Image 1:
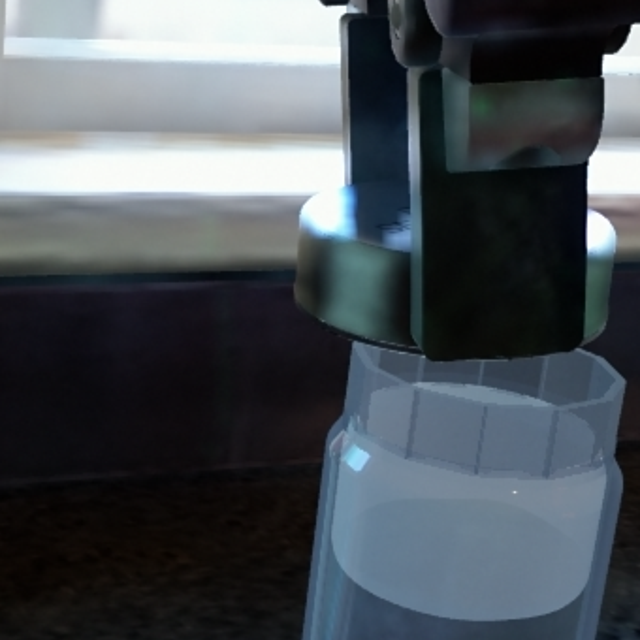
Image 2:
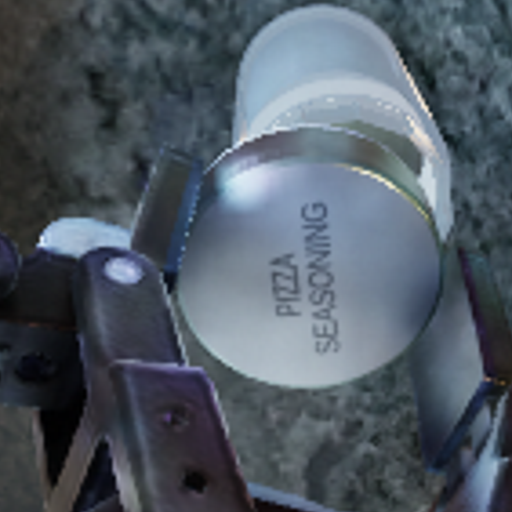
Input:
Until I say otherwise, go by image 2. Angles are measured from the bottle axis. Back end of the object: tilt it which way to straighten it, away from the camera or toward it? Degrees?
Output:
Toward the camera, 4°

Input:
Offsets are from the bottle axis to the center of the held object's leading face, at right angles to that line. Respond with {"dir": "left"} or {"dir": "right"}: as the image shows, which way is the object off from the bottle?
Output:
{"dir": "left"}

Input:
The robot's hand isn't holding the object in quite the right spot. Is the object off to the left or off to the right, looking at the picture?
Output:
It's off to the left.

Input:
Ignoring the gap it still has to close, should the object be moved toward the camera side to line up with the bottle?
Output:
Yes

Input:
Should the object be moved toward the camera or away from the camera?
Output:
toward the camera
